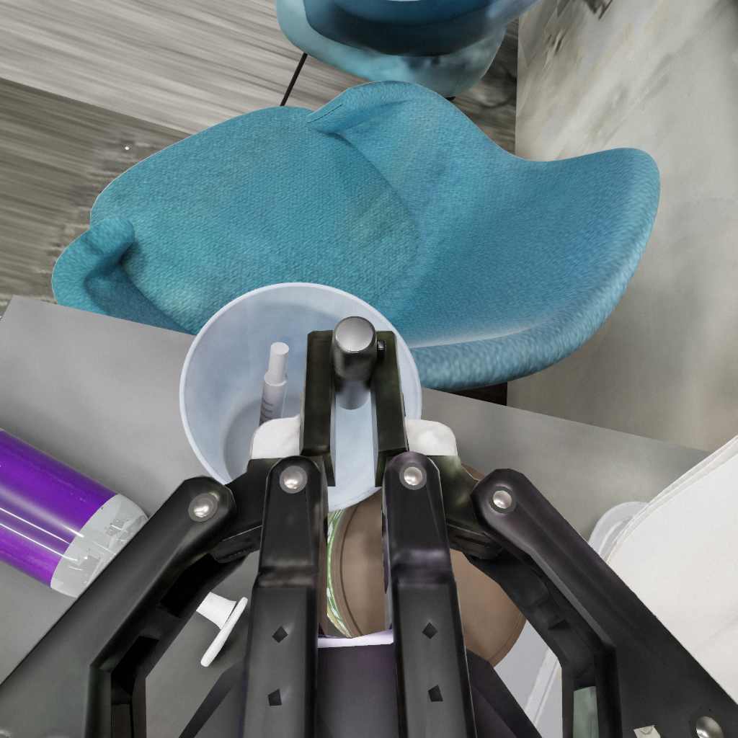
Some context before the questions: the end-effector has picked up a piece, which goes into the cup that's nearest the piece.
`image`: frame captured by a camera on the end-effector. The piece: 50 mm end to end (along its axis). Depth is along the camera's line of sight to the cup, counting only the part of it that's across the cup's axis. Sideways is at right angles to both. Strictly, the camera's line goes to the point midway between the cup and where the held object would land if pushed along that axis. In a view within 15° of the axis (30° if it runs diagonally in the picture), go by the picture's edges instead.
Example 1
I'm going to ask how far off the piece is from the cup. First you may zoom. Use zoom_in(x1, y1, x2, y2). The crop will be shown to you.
zoom_in(90, 210, 530, 650)
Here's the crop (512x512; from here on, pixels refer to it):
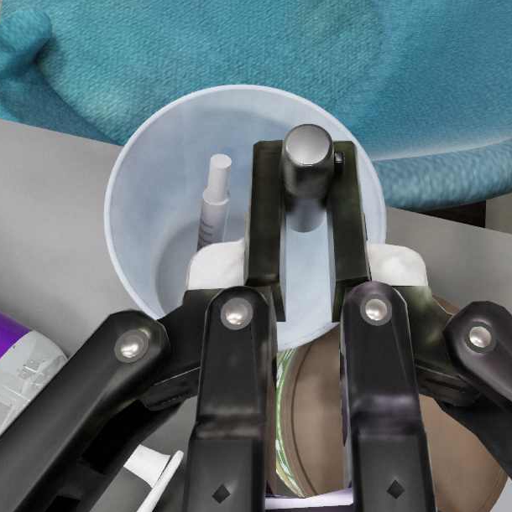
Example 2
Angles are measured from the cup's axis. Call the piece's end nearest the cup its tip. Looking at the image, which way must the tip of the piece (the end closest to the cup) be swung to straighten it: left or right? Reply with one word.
left
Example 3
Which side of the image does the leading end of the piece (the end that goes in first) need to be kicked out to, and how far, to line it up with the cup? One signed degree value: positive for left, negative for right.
8.7°
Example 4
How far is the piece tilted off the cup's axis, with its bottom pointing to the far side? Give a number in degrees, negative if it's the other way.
7.3
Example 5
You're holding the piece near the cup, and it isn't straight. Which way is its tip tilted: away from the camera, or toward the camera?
away
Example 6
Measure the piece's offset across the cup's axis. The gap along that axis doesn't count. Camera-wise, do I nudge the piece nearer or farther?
farther
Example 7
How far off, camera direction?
3 mm too close to the camera.
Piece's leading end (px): (303, 211)
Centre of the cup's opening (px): (253, 208)
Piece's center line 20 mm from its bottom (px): (304, 189)
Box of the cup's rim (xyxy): [110, 88, 381, 347]
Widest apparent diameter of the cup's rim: 272 px
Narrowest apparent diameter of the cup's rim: 256 px
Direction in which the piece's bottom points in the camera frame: [-0.05, 0.31, 0.95]
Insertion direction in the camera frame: [-0.25, 0.34, 0.91]
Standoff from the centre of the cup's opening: 26 mm
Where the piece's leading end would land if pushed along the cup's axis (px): (285, 235)
